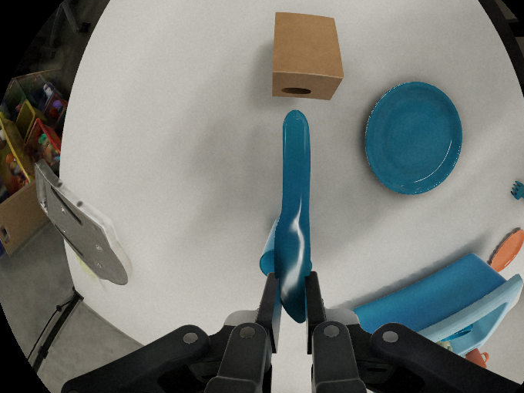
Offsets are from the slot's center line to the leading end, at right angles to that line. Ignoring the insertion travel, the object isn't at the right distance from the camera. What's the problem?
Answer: It's too close to the camera.
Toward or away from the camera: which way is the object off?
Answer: Toward the camera
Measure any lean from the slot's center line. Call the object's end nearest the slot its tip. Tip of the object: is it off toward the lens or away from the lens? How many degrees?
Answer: Toward the lens, 5°
